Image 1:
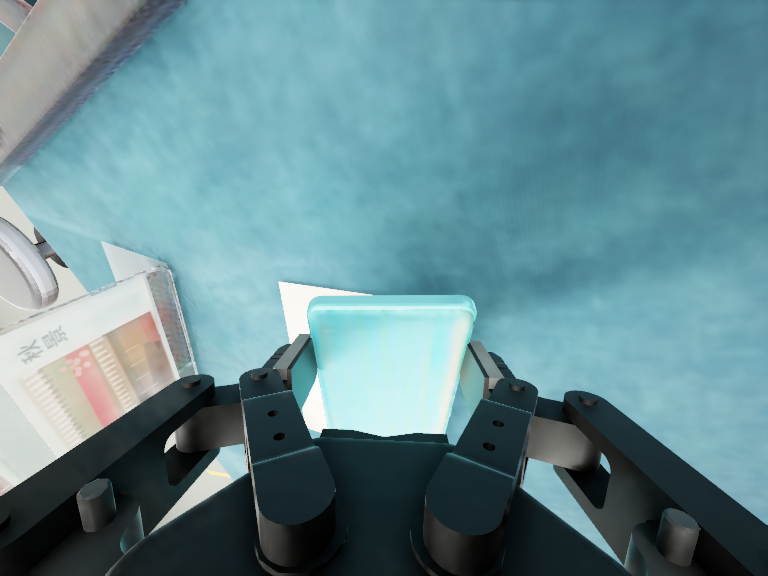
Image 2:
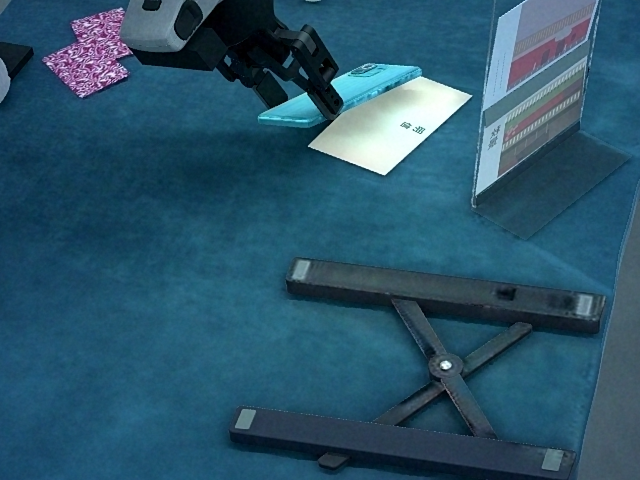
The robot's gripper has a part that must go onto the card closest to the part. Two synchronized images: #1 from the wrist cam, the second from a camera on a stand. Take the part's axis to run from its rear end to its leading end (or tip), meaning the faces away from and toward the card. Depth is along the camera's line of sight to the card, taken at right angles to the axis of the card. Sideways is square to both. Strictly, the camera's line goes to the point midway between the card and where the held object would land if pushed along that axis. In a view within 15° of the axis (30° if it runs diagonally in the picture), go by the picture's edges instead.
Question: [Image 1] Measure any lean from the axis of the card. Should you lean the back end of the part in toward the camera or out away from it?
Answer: toward
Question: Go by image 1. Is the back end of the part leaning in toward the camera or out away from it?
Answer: away
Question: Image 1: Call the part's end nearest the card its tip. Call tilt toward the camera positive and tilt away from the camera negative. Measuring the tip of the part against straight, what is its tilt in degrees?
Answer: +6°
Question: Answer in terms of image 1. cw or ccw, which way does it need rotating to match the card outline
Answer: ccw
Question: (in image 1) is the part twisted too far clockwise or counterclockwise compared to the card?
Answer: clockwise
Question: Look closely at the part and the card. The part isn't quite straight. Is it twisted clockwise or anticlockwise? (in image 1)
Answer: clockwise
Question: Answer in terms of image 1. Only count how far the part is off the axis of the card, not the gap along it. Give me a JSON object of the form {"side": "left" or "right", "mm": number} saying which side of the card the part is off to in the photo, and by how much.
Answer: {"side": "right", "mm": 23}
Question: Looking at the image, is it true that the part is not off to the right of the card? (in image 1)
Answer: No
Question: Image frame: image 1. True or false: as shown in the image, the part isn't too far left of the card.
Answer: True
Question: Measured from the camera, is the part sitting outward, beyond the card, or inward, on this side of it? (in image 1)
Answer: Inward
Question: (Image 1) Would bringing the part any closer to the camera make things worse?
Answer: Yes
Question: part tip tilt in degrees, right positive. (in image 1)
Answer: -21
